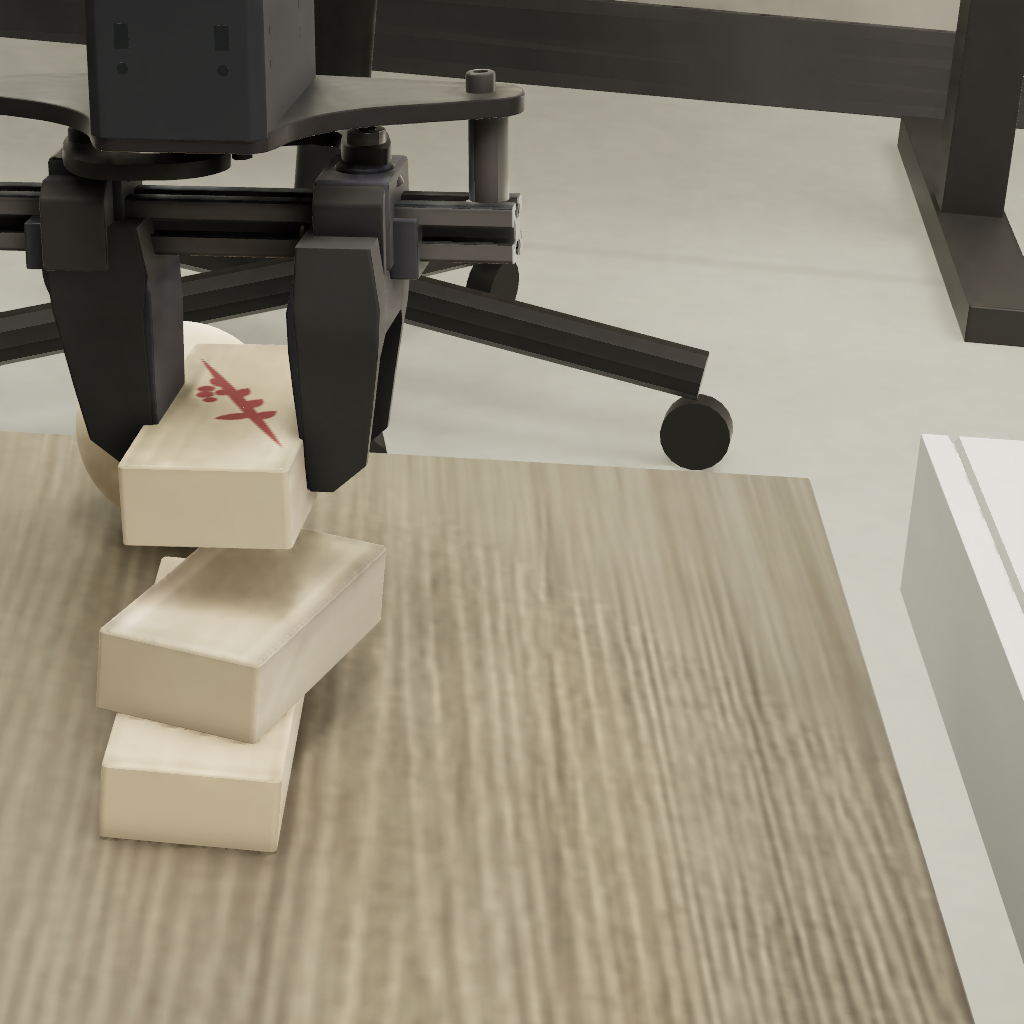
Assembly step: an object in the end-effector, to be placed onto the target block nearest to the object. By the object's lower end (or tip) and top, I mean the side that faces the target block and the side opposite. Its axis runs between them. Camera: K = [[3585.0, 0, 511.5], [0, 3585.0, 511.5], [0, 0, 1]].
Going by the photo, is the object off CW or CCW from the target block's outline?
It's off 11.4° CCW.
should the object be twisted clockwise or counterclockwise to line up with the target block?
clockwise
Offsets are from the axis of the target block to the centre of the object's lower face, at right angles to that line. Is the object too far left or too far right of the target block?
left
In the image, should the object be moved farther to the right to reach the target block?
Yes
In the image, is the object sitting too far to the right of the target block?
No
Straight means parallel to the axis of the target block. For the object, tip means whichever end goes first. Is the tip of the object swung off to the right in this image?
Yes.
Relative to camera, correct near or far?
Near
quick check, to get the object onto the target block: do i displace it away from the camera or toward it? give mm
toward the camera, 15 mm
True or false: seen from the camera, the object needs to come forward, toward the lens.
True
